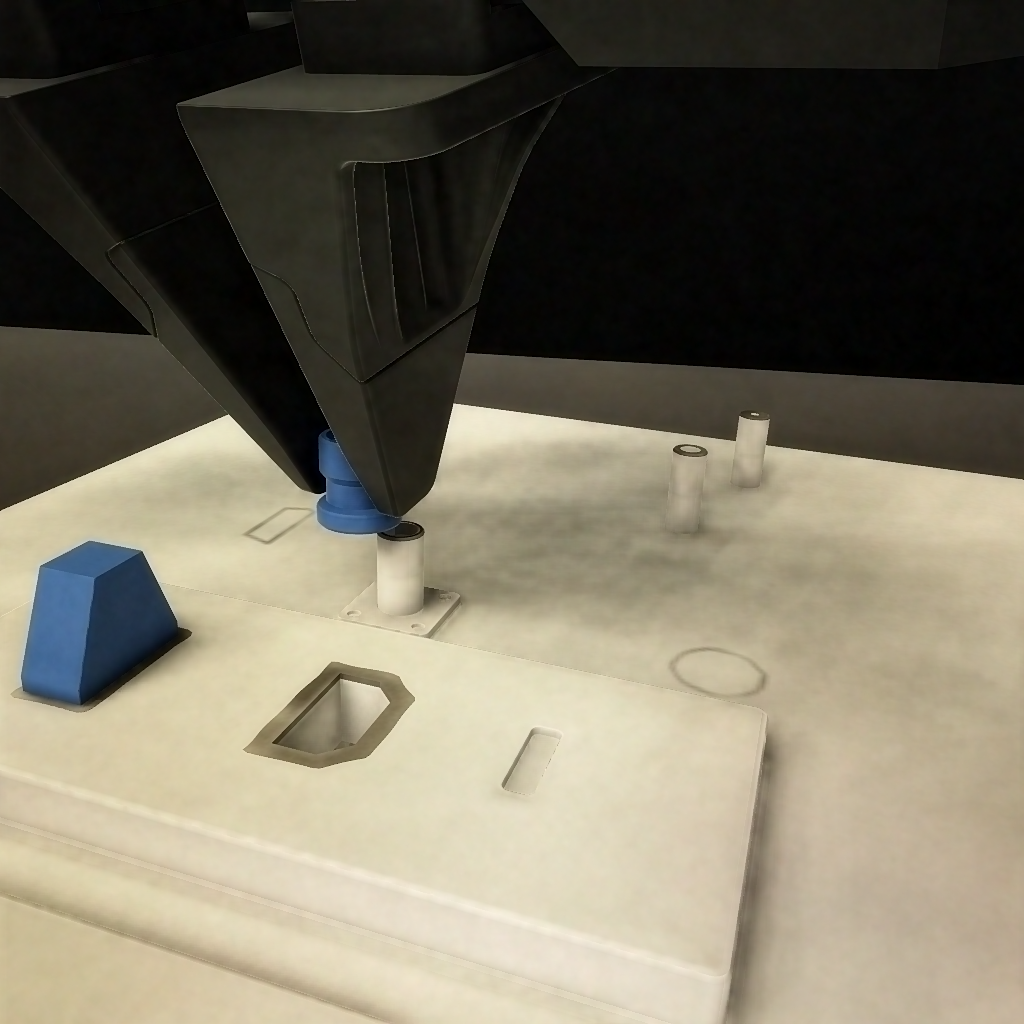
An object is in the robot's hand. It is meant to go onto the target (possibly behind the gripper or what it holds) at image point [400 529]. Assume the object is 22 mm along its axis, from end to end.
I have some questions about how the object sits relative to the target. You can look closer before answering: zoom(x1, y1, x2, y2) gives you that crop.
zoom(250, 390, 460, 600)
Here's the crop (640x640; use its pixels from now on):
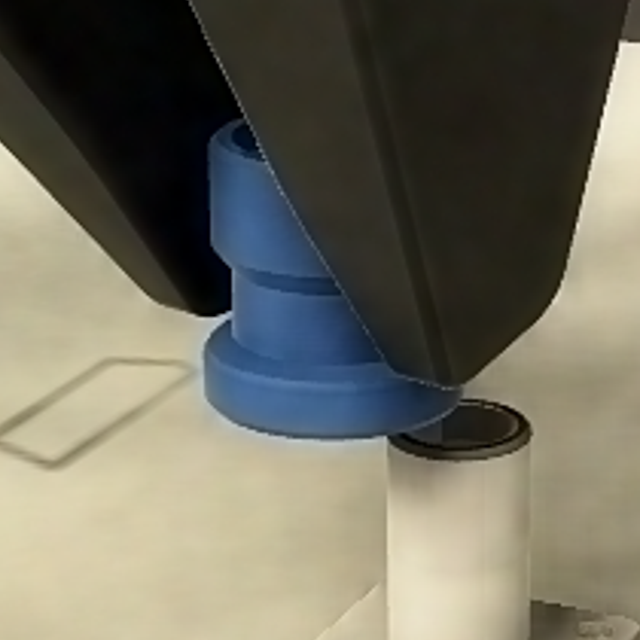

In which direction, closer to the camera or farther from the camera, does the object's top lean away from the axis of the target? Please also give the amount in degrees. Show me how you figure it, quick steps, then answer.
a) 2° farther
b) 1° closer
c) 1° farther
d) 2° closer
Leading end at (335, 396)
10 mm back along its center line: (334, 225)
If it were straight, that would be at (333, 227)
The difference has a component of 1.7 px farther from the camera
At about 5.91 px/mm, that's 1.7 / 5.91 = 0.3 mm
Its top leans asin(0.3 / 10) = 2° that way, so its leading end points closer to the camera
=> a

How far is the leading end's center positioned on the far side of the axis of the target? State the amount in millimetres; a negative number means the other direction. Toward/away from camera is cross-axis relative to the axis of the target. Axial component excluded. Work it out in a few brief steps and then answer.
Leading end at (335, 396), target at (459, 423)
Gap along the axis ≈ 3.1 mm
Pushed straight on, it lands at (336, 447)
Its miss has a component of 22.8 px closer to the camera
Scale that way ≈ 6.82 px/mm
Offset = 22.8 / 6.82 = 3.3 mm
=> -3.3

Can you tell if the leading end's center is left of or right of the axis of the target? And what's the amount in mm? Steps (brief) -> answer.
Leading end at (335, 396), target at (459, 423)
Gap along the axis ≈ 3.1 mm
Pushed straight on, it lands at (336, 447)
Its miss has a component of 123.2 px left
Scale that way ≈ 17.64 px/mm
Offset = 123.2 / 17.64 = 7.0 mm
=> 7.0 mm left

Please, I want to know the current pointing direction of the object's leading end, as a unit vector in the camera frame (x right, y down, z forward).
[-0.05, 0.94, 0.34]

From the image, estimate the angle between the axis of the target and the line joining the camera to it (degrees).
67

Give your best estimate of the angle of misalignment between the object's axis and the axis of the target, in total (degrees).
2
